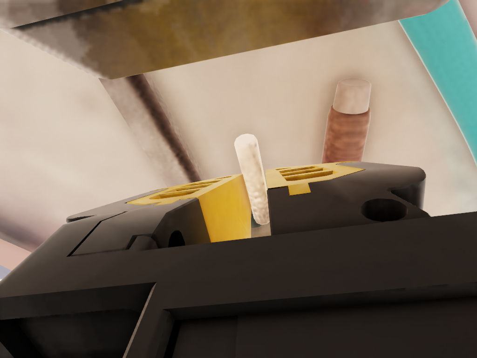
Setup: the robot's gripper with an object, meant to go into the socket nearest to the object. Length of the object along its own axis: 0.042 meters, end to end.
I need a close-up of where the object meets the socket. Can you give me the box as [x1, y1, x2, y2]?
[210, 150, 320, 260]
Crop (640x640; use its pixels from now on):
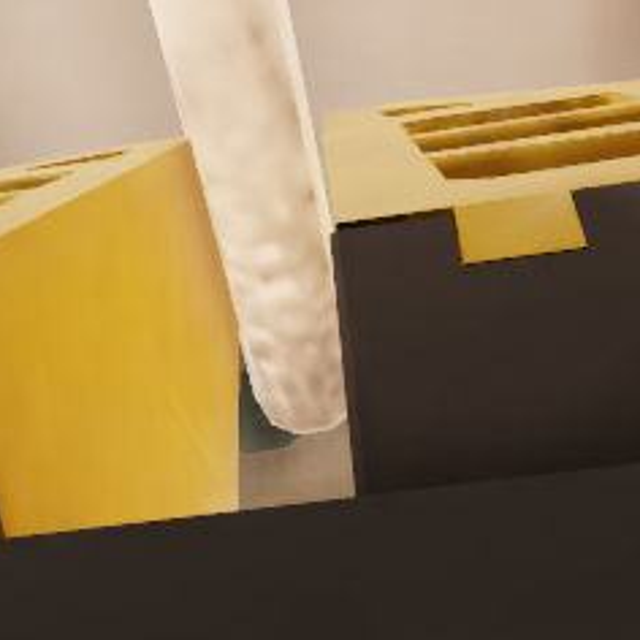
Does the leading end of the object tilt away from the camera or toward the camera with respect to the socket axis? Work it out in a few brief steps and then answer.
Leading end at [311, 400]
30 mm back along its center line: [240, 94]
If it were straight, that would be at [234, 61]
The difference has a component of 30.1 px toward the camera
At about 8.25 px/mm, that's 30.1 / 8.25 = 3.6 mm
Its back end leans asin(3.6 / 30) = 7° that way, so its leading end points away from the camera
Answer: away
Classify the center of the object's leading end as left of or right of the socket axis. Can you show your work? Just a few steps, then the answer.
Leading end at [311, 400], socket at [262, 407]
Gap along the axis ≈ 2.5 mm
Pushed straight in, it lands at [317, 425]
Its miss has a component of 49.2 px right
Scale that way ≈ 13.21 px/mm
Offset = 49.2 / 13.21 = 3.7 mm
Answer: right
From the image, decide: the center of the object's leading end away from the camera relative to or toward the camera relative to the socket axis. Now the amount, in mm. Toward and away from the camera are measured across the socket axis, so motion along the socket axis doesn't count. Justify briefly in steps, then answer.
Leading end at [311, 400], socket at [262, 407]
Gap along the axis ≈ 2.5 mm
Pushed straight in, it lands at [317, 425]
Its miss has a component of 29.4 px toward the camera
Scale that way ≈ 9.1 px/mm
Offset = 29.4 / 9.1 = 3.2 mm
Answer: toward, 3.2 mm
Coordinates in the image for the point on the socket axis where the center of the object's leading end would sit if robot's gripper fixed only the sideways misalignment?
[256, 383]
